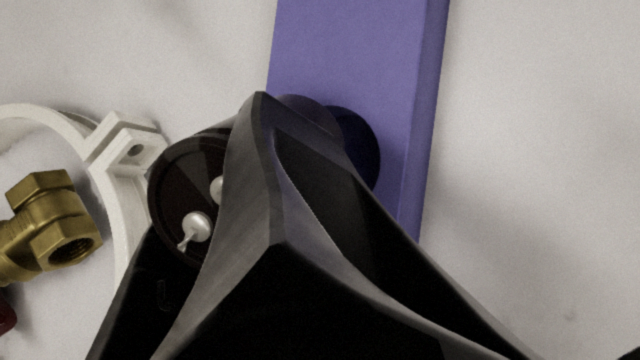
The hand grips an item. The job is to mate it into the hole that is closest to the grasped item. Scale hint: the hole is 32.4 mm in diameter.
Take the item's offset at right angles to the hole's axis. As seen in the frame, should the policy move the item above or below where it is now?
Below
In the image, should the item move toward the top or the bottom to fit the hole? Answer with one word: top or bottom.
bottom
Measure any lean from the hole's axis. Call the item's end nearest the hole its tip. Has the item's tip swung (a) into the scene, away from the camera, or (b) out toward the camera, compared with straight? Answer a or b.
a
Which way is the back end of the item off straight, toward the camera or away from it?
Toward the camera, by 12°.
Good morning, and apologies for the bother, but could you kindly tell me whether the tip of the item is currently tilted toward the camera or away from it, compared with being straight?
Away
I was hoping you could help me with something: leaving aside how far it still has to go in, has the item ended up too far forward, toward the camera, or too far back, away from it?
back
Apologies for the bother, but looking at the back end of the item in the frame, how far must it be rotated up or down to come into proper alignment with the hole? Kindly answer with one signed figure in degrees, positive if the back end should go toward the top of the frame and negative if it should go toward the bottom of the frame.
+19°
